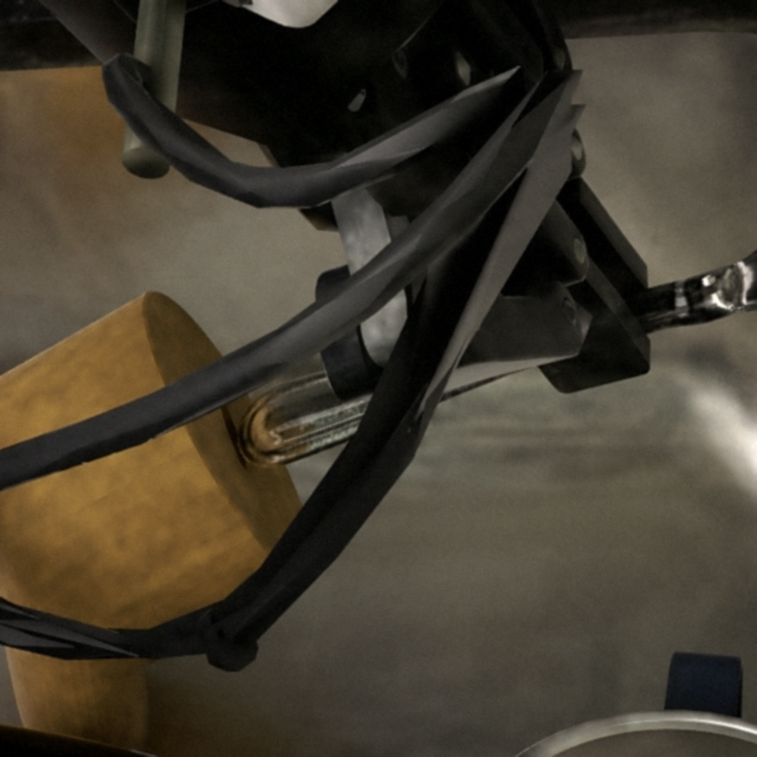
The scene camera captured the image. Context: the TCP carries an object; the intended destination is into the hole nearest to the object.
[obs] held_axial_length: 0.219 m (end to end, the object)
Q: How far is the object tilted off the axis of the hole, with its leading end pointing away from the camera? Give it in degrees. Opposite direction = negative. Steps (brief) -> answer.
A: If it were straight, the object would be seen about 78° from end-on
It's seen about 61° from end-on
Its back end leans 78 - 61 = 17° closer to the camera, so its leading end points farther from the camera
Final answer: 17
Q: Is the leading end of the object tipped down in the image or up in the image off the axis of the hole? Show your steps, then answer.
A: Leading end at [239, 435]
50 mm back along its center line: [433, 376]
If it were straight, that would be at [431, 328]
The difference has a component of 42.6 px down in the image
At about 4.54 px/mm, that's 42.6 / 4.54 = 9.4 mm
Its back end leans asin(9.4 / 50) = 11° that way, so its leading end points up in the image
Final answer: up
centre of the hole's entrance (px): [232, 432]
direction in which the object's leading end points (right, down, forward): [-0.87, 0.27, 0.42]
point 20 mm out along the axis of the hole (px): [308, 390]
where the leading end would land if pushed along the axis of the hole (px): [233, 439]
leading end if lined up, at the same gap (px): [239, 428]
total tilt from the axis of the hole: 20°
